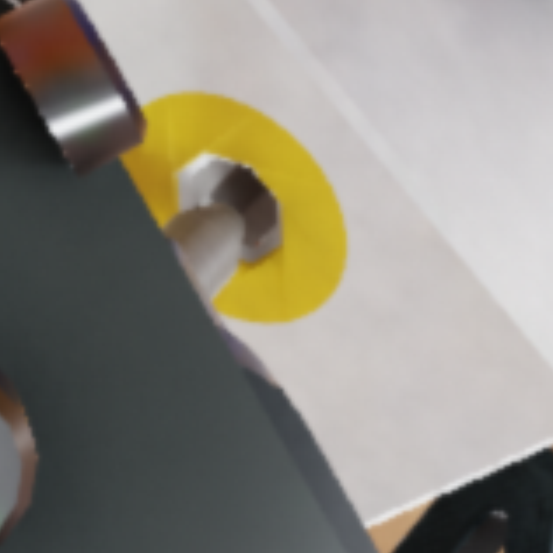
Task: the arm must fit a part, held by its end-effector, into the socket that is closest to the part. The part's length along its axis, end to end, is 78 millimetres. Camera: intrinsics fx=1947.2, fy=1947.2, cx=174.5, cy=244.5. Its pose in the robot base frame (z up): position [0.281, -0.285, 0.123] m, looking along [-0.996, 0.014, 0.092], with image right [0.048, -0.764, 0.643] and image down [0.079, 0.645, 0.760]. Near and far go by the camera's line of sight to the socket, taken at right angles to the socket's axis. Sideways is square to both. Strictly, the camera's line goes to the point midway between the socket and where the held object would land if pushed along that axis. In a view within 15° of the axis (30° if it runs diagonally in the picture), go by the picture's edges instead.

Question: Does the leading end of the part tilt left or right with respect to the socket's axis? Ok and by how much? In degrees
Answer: 1° left
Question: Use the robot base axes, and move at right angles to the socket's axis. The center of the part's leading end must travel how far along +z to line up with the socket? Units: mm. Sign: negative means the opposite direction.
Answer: -0.5
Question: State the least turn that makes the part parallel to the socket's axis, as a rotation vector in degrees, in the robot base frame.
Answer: [-1, 1, 2]
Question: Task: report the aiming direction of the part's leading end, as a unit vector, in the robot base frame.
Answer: [-0.71, -0.70, -0.02]
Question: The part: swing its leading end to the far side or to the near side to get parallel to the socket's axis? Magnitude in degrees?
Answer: 2° to the near side
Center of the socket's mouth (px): [228, 210]
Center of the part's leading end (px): [226, 220]
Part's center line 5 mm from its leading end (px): [201, 247]
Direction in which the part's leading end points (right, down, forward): [0.49, -0.52, 0.70]
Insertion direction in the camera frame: [0.52, -0.52, 0.68]
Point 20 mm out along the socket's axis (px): [116, 324]
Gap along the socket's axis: 1.1 mm
